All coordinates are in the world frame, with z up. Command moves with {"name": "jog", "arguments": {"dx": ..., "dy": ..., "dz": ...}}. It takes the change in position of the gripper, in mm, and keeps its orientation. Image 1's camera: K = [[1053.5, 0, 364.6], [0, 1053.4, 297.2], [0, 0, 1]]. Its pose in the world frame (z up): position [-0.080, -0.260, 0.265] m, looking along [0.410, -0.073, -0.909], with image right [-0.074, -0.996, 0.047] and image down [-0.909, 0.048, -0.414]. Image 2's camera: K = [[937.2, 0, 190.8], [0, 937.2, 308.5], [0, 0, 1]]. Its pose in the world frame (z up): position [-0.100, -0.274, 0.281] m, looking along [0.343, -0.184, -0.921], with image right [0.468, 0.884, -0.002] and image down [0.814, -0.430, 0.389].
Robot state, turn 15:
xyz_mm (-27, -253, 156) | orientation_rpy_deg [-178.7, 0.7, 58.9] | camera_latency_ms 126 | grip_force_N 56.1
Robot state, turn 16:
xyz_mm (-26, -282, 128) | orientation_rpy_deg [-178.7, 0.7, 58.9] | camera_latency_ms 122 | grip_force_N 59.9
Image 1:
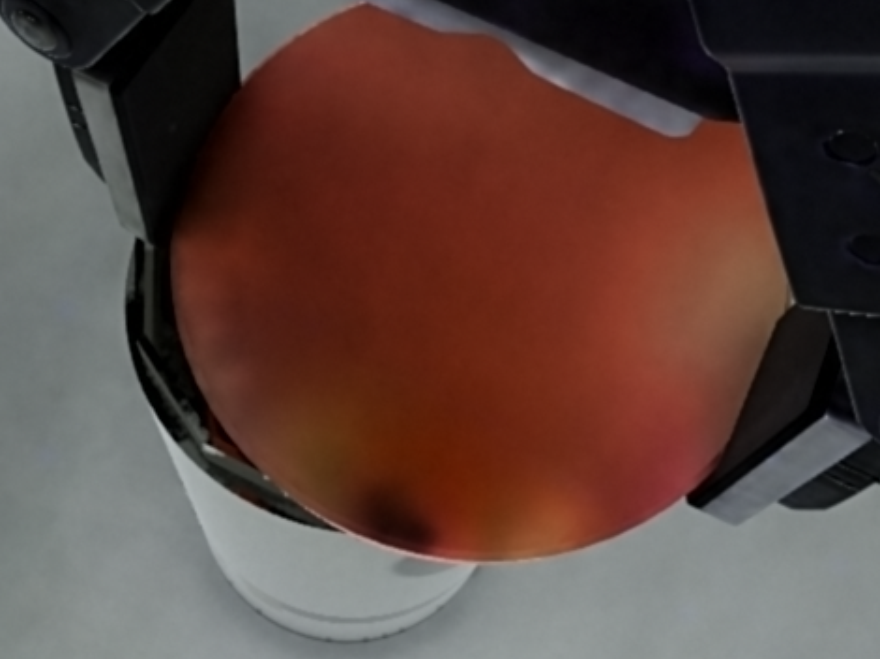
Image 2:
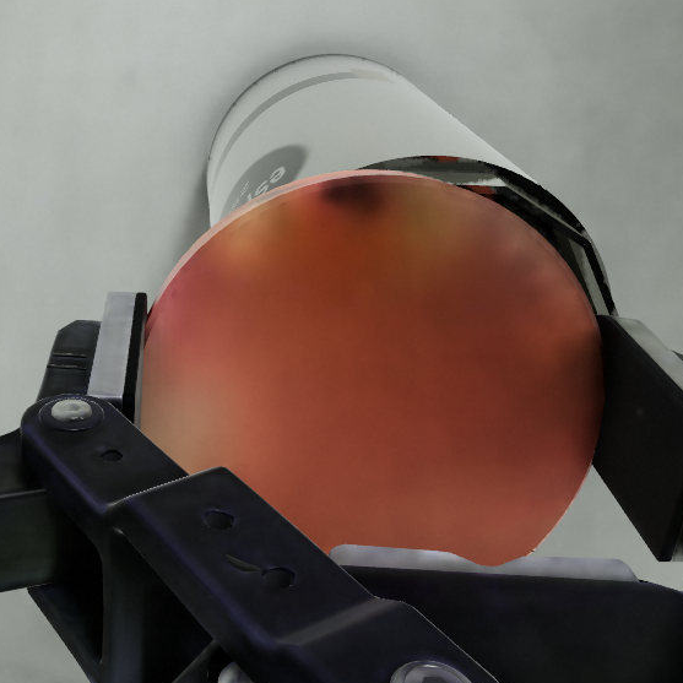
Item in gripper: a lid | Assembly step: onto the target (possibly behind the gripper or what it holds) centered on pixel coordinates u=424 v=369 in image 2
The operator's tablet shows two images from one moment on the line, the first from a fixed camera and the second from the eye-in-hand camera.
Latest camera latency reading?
122 ms
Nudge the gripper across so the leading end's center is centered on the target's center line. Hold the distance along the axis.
{"name": "jog", "arguments": {"dx": 6, "dy": 12, "dz": 0}}
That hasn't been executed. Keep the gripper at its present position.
{"name": "jog", "arguments": {"dx": 0, "dy": 0, "dz": 0}}
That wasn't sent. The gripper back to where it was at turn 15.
{"name": "jog", "arguments": {"dx": -1, "dy": 29, "dz": 28}}
